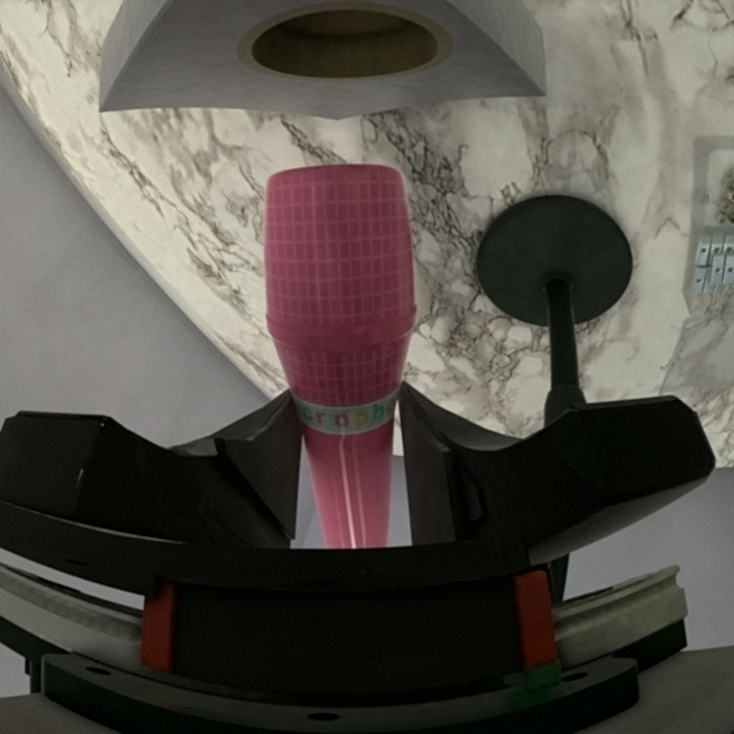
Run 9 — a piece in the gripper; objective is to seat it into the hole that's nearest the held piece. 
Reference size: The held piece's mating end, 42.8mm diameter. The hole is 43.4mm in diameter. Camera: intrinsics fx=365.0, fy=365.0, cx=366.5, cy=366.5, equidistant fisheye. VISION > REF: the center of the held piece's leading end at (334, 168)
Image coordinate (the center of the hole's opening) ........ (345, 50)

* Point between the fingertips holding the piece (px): (347, 376)
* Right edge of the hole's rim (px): (436, 55)
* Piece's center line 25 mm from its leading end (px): (337, 250)
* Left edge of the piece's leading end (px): (269, 173)
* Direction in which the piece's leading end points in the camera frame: [-0.03, -0.89, -0.46]
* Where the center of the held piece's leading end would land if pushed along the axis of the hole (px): (333, 78)
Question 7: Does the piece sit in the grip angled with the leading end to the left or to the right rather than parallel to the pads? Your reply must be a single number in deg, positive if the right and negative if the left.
-1
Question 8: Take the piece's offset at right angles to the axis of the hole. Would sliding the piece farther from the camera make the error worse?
Yes
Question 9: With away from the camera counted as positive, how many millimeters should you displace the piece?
-21.6 mm
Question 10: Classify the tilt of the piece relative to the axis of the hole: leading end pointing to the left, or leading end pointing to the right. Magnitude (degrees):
1° left
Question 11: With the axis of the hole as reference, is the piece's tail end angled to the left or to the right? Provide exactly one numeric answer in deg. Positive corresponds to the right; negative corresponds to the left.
1
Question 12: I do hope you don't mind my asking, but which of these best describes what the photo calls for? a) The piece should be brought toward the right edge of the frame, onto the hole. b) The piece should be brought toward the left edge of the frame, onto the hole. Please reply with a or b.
a
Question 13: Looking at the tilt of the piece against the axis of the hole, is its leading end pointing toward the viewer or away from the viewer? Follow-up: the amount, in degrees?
1° toward
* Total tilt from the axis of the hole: 2°
